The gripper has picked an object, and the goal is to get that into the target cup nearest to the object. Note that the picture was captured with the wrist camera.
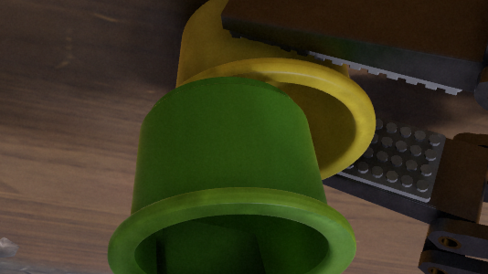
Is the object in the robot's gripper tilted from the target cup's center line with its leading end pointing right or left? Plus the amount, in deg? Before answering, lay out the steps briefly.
Leading end at [223, 123]
30 mm back along its center line: [230, 242]
If it were straight, that would be at [226, 242]
The difference has a component of 4.4 px right
At about 4.81 px/mm, that's 4.4 / 4.81 = 0.9 mm
Its back end leans asin(0.9 / 30) = 2° that way, so its leading end points left
=> 2 deg left

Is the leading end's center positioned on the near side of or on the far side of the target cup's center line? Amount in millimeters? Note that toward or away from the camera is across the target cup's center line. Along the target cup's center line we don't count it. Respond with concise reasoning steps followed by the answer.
Leading end at [223, 123], target cup at [264, 138]
Gap along the axis ≈ 1.8 mm
Pushed straight in, it lands at [223, 117]
Its miss has a component of 23.1 px to the near side
Scale that way ≈ 2.29 px/mm
Offset = 23.1 / 2.29 = 10.1 mm
=> 10.1 mm to the near side

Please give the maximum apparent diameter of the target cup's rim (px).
180

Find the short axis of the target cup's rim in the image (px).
99

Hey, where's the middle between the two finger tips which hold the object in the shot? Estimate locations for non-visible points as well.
[192, 271]

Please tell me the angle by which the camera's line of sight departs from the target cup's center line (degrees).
57

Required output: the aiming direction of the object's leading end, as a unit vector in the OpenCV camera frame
[-0.03, -0.75, 0.66]

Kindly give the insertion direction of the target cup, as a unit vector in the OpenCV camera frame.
[0.00, -0.75, 0.66]
